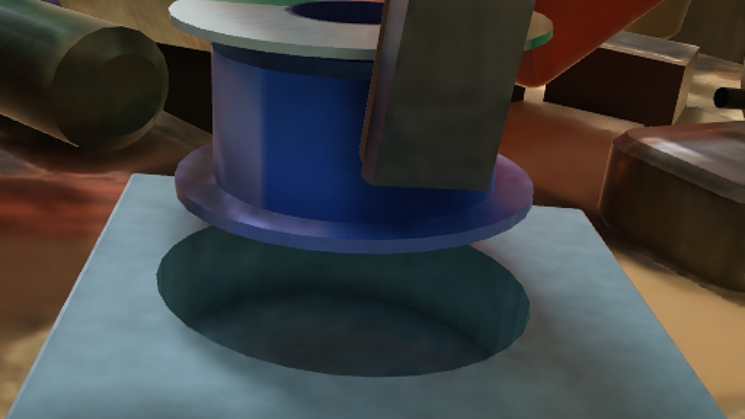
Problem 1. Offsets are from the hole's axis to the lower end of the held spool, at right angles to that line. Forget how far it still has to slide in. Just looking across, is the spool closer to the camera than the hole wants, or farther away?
farther away
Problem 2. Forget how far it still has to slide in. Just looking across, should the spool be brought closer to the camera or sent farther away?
closer
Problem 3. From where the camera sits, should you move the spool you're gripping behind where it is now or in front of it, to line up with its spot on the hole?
In front
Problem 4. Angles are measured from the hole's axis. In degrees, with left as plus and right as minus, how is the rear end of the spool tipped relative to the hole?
+3.5°
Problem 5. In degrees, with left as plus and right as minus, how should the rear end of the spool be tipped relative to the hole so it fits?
-3.5°
